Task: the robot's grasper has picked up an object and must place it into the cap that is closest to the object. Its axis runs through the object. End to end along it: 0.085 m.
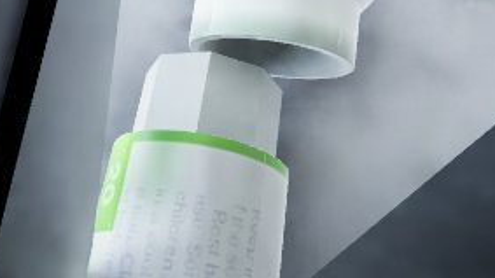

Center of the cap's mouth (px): [270, 59]
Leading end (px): [214, 81]
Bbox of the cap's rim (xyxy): [199, 38, 343, 76]
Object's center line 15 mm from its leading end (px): [199, 167]
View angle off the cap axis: 77°
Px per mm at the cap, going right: 5.8
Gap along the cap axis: 5.0 mm
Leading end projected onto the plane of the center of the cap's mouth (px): [218, 54]
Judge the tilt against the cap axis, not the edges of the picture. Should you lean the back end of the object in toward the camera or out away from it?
away
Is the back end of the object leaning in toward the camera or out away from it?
toward
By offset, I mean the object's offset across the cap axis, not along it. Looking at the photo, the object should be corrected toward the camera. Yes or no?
Yes
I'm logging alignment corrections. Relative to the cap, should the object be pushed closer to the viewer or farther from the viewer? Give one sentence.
It should be pushed closer to the viewer.
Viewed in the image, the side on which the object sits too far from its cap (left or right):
Left
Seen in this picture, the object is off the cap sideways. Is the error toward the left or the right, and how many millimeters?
Toward the left, 9.1 mm
